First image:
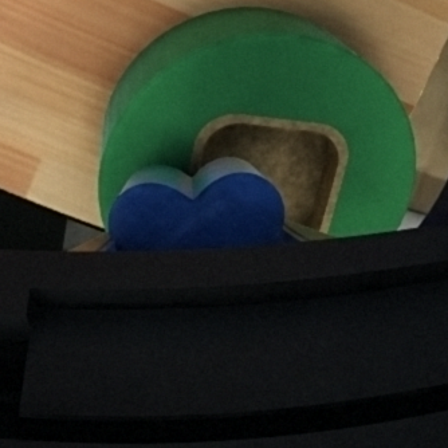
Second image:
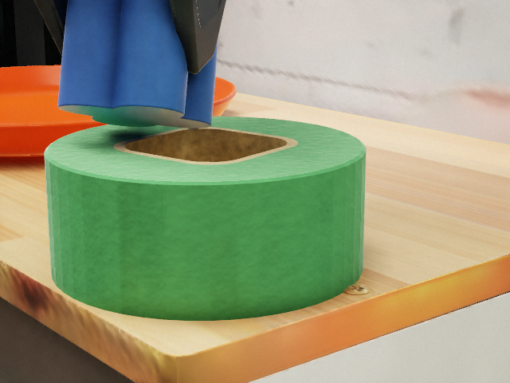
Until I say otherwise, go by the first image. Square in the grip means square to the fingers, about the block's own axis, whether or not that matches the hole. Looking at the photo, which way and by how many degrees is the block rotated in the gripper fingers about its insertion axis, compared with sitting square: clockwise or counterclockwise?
counterclockwise, 3°
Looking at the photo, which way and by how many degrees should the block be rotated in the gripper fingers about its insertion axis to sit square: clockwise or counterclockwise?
clockwise, 3°
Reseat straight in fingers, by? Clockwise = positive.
+3°
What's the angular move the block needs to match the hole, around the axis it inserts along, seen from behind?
16 degrees clockwise
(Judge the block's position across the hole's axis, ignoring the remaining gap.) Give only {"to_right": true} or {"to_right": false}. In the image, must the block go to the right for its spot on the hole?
{"to_right": true}
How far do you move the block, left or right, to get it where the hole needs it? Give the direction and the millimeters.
19.8 mm right
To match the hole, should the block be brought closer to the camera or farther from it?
Closer
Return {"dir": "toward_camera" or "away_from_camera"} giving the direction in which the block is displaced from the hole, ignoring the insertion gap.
{"dir": "away_from_camera"}
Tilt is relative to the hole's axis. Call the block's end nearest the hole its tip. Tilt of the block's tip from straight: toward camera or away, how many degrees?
Away, 20°
